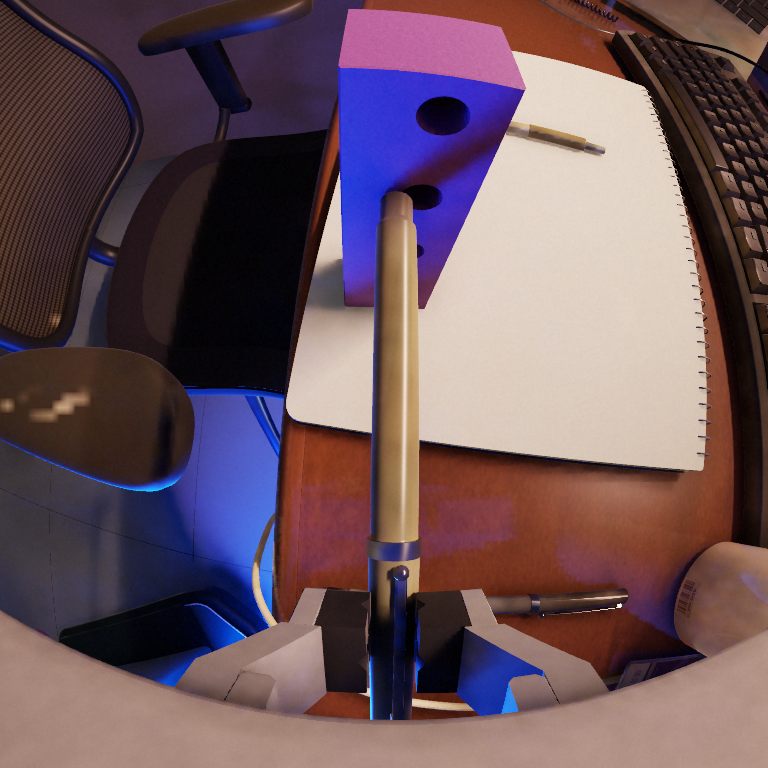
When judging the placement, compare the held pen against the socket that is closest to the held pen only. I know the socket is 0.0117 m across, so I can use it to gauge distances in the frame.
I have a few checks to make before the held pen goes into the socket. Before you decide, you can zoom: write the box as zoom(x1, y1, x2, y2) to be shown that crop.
zoom(320, 130, 500, 310)
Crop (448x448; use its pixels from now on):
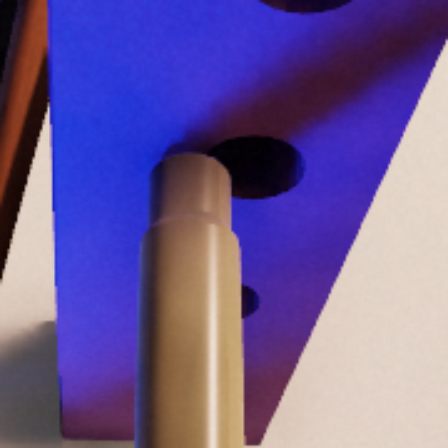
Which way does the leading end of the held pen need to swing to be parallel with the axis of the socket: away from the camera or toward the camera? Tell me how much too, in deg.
0 degrees
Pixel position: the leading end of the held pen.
(189, 175)
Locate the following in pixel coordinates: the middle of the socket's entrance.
(252, 168)
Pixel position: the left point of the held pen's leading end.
(148, 176)
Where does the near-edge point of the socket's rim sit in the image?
(253, 135)
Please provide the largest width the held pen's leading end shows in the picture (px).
82 px
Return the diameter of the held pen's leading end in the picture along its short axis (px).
49 px
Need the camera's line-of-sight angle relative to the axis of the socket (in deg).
52 degrees
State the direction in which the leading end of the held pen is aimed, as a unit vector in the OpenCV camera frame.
[0.01, -0.98, 0.20]
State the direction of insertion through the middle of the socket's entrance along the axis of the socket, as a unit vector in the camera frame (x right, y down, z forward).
[0.01, -0.98, 0.20]
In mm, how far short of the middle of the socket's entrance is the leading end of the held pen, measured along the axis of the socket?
0.8 mm
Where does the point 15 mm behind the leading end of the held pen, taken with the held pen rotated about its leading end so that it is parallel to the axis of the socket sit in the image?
(189, 287)
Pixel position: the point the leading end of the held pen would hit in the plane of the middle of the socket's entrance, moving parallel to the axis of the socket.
(189, 169)
